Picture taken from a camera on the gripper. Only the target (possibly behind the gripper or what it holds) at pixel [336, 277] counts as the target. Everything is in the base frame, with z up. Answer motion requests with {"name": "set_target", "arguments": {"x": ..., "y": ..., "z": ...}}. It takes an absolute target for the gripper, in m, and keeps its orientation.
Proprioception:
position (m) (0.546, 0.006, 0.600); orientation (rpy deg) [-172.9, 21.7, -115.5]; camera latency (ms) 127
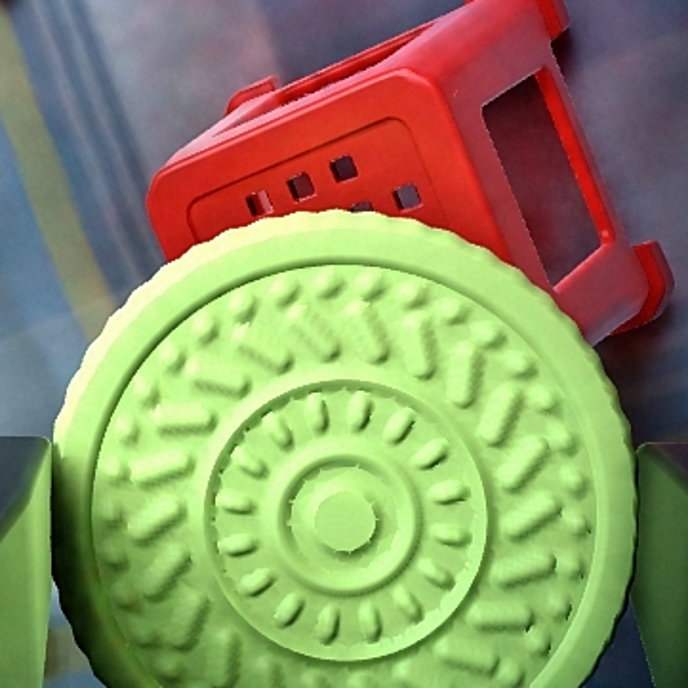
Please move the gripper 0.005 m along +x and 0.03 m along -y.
{"name": "set_target", "arguments": {"x": 0.551, "y": -0.024, "z": 0.600}}
